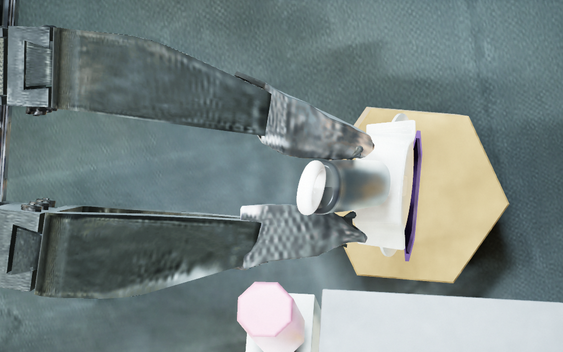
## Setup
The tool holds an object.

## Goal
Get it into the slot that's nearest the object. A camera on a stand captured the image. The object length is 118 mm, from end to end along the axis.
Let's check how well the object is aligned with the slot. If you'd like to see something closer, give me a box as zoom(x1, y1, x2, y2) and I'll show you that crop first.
zoom(223, 0, 563, 340)
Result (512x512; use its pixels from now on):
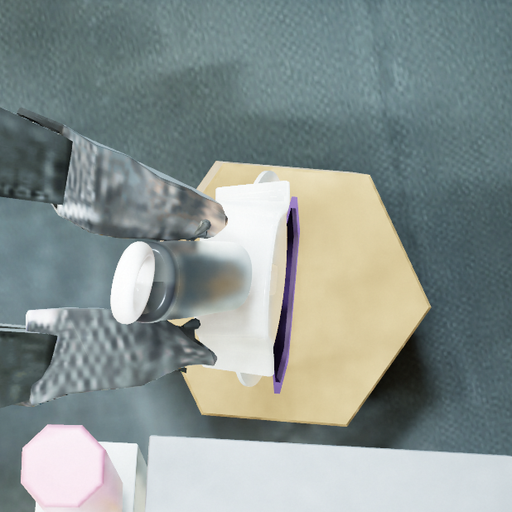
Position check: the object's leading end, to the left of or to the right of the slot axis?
left
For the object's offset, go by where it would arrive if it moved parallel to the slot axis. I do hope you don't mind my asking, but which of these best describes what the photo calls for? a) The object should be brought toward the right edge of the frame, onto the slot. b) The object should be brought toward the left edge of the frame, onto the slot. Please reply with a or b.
a
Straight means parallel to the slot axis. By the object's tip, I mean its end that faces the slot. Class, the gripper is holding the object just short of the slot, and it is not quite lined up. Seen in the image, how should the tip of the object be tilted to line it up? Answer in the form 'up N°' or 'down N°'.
up 3°
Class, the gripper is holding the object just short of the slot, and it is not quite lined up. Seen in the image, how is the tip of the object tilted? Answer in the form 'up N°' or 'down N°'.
down 3°
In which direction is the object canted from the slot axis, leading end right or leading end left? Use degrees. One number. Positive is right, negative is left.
17
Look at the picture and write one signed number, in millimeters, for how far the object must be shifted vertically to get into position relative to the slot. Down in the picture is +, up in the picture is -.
+4.9 mm
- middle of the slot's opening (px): [285, 295]
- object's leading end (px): [283, 276]
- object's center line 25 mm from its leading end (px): [255, 279]
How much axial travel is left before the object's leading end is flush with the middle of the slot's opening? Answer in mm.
Hard to tell when looking along the axis: probably 0 to 33 mm. A look from the side would settle it.
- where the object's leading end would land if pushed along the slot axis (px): [277, 272]
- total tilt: 18 degrees
